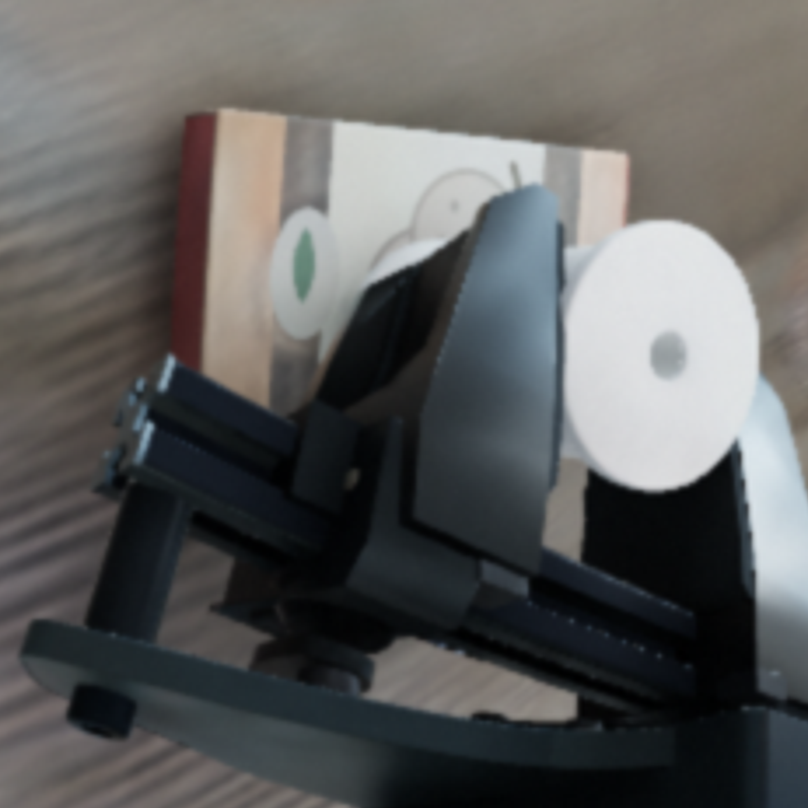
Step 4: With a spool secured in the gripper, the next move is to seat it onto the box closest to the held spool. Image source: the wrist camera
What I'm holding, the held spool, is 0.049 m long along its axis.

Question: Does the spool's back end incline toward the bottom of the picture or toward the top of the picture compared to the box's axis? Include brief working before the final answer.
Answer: Leading end at [436, 343]
30 mm back along its center line: [563, 351]
If it were straight, that would be at [565, 374]
The difference has a component of 22.8 px toward the top of the picture
At about 8.11 px/mm, that's 22.8 / 8.11 = 2.8 mm
Its back end leans asin(2.8 / 30) = 5° that way, so its leading end points toward the bottom of the picture
So: Up

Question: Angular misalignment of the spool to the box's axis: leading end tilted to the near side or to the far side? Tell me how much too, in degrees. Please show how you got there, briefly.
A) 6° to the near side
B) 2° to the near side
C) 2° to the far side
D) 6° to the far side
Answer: Leading end at [436, 343]
30 mm back along its center line: [563, 351]
If it were straight, that would be at [565, 374]
The difference has a component of 6.0 px to the near side
At about 6.28 px/mm, that's 6.0 / 6.28 = 1.0 mm
Its back end leans asin(1.0 / 30) = 2° that way, so its leading end points to the far side
So: C

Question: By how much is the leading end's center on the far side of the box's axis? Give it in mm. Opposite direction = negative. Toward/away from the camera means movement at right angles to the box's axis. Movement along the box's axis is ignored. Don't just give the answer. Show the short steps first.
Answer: Leading end at [436, 343], box at [440, 293]
Gap along the axis ≈ 4.6 mm
Pushed straight on, it lands at [420, 339]
Its miss has a component of 10.2 px to the near side
Scale that way ≈ 5.69 px/mm
Offset = 10.2 / 5.69 = 1.8 mm
So: -1.8
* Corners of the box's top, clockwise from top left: [219, 106], [634, 153], [615, 436], [199, 463]
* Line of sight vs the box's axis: 33°
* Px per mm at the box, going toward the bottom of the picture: 6.7
